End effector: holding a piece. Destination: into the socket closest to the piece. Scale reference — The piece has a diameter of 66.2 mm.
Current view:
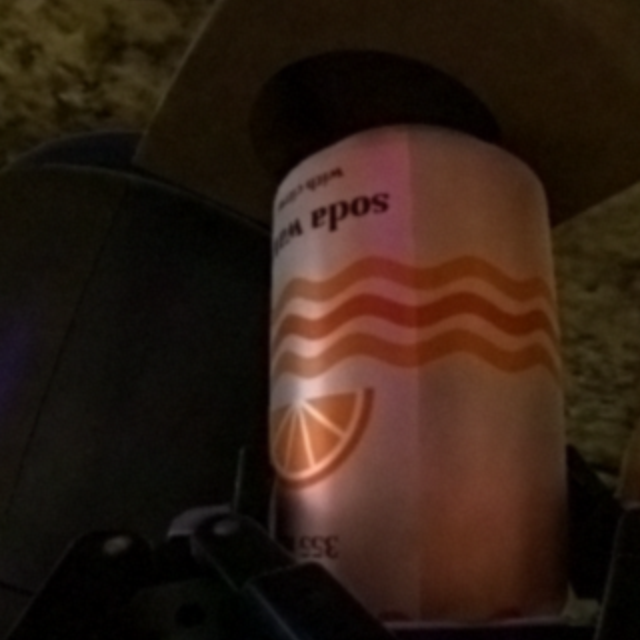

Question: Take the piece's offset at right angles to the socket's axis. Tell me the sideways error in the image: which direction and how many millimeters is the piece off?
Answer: Right, 9.4 mm
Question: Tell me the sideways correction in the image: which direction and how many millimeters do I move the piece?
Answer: Left, 9.4 mm
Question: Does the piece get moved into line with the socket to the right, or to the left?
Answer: left
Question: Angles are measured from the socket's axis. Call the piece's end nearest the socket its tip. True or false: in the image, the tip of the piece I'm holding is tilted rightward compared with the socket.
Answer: False
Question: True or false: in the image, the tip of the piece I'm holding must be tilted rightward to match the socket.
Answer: True
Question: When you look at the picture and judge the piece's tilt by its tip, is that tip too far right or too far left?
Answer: The tip is too far left.
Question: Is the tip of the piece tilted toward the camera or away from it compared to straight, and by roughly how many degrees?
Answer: Toward the camera, 11°
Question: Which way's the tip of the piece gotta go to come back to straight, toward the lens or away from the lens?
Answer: Away
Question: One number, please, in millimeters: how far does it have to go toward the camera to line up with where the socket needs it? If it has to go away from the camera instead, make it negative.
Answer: -1.9 mm
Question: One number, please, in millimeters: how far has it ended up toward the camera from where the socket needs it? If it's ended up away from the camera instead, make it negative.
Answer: +1.9 mm
